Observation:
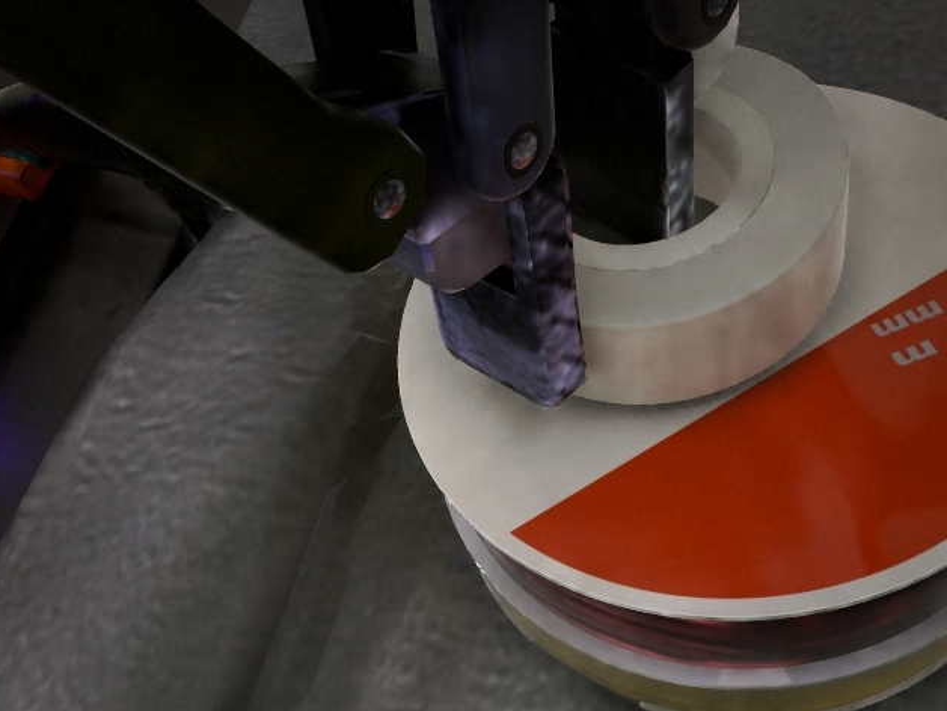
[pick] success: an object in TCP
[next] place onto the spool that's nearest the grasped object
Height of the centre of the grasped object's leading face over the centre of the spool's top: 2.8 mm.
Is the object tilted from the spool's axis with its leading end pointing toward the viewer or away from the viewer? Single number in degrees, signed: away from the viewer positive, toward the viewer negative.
1
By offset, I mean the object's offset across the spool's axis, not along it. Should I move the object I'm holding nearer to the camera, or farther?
I should move it nearer.
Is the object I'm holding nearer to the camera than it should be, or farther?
It's farther than it should be.
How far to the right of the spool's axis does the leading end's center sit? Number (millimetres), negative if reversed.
-8.1
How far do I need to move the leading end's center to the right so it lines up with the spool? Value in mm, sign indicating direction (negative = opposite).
8.1
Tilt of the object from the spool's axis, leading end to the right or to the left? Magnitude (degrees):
Right, 1°
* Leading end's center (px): (653, 258)
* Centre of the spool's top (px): (713, 308)
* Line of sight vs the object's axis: 41°
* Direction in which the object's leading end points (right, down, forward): [0.31, 0.52, 0.80]
